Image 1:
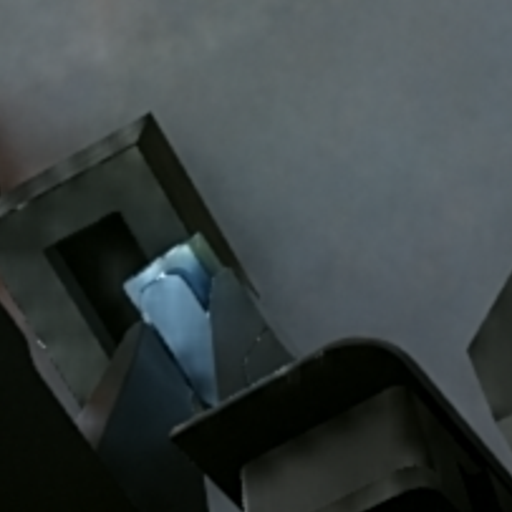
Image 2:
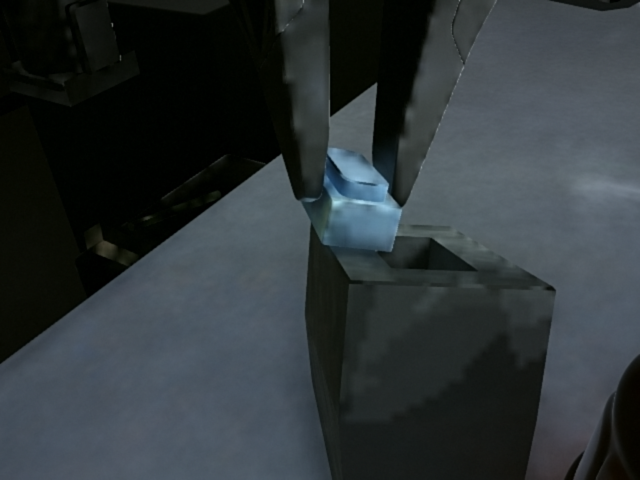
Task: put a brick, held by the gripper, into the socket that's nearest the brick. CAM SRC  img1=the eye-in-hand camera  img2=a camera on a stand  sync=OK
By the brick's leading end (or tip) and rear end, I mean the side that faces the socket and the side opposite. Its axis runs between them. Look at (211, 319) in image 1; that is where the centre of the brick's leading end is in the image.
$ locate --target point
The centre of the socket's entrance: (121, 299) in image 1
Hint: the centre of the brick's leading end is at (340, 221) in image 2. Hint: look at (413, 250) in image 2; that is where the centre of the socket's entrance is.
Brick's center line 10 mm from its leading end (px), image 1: (199, 333)
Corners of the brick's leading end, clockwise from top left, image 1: (136, 272), (200, 231), (290, 368), (223, 405)
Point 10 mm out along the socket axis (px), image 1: (115, 319)
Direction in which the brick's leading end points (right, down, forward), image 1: [0.35, -0.15, 0.92]
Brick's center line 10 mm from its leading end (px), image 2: (350, 181)
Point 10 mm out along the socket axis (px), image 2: (417, 207)
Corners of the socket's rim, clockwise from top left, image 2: (359, 234), (430, 237), (479, 271), (391, 268)
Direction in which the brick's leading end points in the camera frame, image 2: [-0.20, 0.91, 0.37]
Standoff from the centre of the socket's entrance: 4.2 mm
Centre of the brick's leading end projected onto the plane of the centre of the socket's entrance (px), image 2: (339, 238)
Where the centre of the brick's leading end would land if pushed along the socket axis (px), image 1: (212, 310)
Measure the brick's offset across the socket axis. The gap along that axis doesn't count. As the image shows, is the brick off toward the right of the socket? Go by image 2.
No
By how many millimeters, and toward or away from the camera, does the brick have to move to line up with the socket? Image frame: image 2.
6.9 mm toward the camera.
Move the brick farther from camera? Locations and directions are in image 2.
No
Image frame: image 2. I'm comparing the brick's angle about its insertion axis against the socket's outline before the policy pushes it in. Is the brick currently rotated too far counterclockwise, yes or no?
Yes.
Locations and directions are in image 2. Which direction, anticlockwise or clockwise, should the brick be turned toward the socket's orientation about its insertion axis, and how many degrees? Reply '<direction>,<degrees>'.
clockwise,6
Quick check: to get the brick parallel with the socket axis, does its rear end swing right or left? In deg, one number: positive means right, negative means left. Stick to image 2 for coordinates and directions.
-9
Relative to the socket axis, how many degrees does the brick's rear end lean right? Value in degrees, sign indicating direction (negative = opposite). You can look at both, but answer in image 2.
9
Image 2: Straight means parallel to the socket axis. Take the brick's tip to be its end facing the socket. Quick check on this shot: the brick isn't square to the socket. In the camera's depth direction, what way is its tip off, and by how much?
Away from the camera, 9°
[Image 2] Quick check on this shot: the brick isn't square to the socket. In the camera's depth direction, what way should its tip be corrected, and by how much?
Toward the camera, 9°
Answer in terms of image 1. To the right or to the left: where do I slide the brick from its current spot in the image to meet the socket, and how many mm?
To the left, 18.5 mm
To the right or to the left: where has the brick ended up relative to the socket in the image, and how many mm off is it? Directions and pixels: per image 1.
To the right, 18.5 mm
